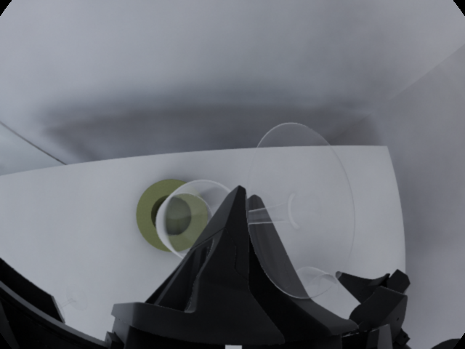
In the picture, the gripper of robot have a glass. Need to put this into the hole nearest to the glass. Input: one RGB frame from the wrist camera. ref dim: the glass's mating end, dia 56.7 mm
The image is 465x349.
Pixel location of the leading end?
(185, 223)
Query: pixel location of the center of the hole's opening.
(170, 215)
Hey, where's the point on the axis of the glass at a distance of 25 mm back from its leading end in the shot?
(195, 222)
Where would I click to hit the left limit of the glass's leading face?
(155, 221)
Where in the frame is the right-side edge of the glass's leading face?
(213, 224)
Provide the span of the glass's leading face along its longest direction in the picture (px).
61
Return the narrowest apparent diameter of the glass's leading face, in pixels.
58
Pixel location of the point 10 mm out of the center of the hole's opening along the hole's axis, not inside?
(169, 215)
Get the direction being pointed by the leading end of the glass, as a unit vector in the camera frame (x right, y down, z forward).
[-0.51, 0.25, 0.82]
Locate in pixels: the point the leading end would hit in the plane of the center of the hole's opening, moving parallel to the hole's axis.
(191, 222)
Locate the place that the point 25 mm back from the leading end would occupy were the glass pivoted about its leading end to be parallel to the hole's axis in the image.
(183, 223)
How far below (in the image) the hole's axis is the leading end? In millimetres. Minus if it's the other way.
9.5
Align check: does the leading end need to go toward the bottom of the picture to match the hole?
No
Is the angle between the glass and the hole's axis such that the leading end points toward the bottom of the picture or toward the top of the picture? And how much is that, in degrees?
3 degrees down
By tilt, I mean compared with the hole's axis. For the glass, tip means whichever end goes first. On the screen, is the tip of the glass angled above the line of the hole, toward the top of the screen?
No
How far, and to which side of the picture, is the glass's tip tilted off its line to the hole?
21° to the left
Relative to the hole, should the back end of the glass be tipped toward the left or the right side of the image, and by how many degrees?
Toward the left side, 21 degrees
